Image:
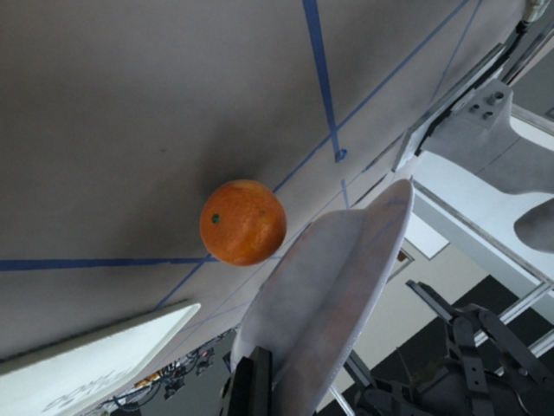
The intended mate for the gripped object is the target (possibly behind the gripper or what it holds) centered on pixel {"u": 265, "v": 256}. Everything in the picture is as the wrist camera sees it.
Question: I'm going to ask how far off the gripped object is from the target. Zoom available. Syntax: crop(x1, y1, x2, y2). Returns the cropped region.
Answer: crop(200, 190, 360, 350)
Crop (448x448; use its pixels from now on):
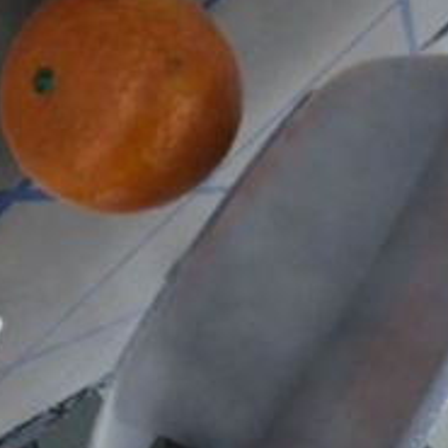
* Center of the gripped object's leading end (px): [219, 232]
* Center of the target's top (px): [184, 185]
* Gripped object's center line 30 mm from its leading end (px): [304, 296]
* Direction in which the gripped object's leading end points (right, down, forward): [-0.81, -0.54, 0.24]
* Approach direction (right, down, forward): [-0.61, -0.69, 0.39]
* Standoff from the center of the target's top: 17.9 mm
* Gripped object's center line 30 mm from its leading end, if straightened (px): [285, 319]
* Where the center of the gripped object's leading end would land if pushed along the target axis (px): [183, 185]
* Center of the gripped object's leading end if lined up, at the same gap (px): [219, 231]

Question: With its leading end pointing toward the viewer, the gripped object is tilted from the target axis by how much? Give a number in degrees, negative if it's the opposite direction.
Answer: 5

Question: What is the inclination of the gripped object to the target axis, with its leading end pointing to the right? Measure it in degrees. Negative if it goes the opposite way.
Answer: -15

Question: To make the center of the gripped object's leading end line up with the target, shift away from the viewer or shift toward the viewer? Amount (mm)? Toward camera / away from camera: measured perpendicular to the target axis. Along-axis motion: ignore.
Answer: Unclear from this view: probably between 3.0 mm toward and 10.0 mm away. A closer look or another angle would help.
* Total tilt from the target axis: 16°
